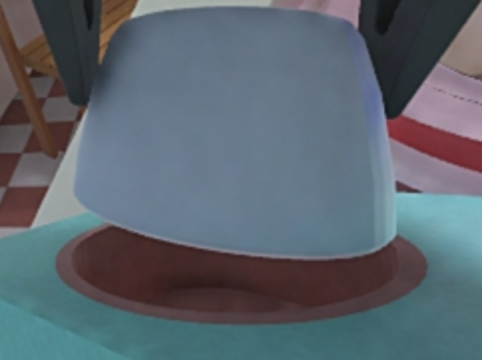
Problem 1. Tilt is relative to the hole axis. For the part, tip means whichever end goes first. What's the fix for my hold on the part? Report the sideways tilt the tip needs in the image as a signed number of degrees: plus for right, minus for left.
10°
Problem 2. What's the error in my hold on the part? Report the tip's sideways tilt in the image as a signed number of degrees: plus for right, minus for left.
-10°
